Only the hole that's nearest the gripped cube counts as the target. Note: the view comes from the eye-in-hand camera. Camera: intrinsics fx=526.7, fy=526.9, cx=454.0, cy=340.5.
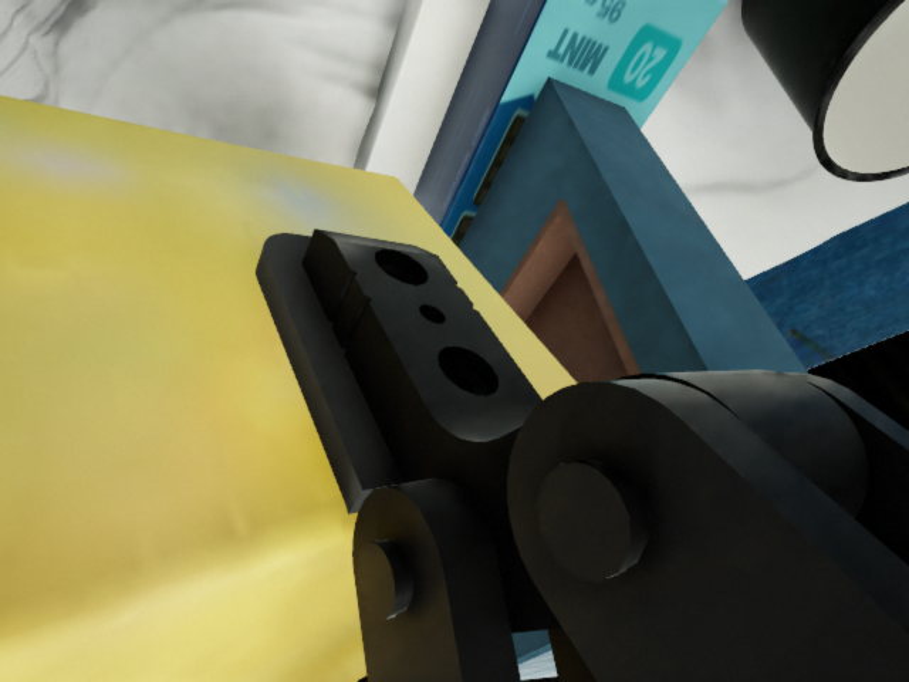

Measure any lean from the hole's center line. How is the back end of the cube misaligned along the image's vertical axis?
Tilted down
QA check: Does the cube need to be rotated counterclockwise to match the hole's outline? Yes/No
No
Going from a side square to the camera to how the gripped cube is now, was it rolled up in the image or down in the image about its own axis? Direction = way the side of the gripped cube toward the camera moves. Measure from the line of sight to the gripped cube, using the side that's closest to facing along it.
Up
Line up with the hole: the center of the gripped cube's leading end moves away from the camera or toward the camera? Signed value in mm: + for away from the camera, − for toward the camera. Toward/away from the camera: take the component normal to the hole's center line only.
+24.0
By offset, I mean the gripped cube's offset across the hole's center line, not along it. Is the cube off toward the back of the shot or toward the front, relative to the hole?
Toward the front
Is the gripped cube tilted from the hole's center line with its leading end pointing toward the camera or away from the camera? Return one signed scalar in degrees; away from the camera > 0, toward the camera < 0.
+20
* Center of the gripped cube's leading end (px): (411, 411)
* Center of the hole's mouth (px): (524, 399)
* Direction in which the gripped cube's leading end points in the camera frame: [0.73, -0.04, 0.68]
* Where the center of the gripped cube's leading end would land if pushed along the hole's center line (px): (572, 428)
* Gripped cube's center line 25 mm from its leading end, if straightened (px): (289, 397)
